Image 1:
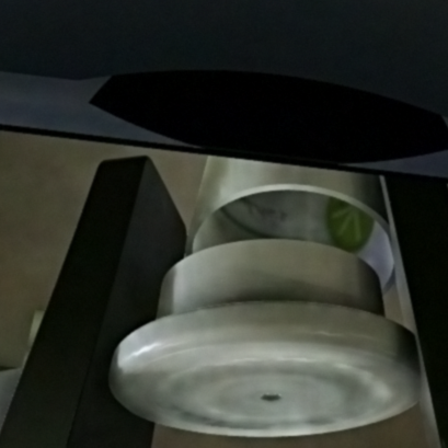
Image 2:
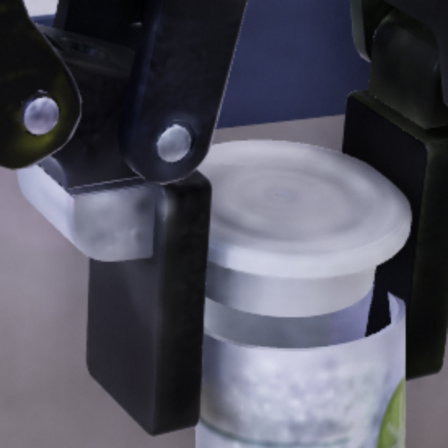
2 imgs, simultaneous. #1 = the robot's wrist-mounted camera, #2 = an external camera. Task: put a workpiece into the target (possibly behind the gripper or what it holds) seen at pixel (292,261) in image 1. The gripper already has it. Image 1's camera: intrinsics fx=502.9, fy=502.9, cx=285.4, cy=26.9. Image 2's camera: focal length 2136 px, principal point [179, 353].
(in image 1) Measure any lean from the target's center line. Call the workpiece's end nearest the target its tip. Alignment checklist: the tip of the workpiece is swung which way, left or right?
left
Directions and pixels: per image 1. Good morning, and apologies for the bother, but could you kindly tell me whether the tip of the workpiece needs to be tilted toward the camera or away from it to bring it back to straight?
Away
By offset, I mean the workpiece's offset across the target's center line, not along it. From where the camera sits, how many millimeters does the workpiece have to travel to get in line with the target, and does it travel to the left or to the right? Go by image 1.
3 mm, to the right
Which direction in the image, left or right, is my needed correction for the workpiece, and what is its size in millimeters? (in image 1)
Right, 3 mm
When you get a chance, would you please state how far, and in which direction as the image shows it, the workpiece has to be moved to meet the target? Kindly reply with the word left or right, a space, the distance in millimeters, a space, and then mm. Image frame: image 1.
right 3 mm
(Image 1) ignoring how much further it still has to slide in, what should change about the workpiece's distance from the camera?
make it farther
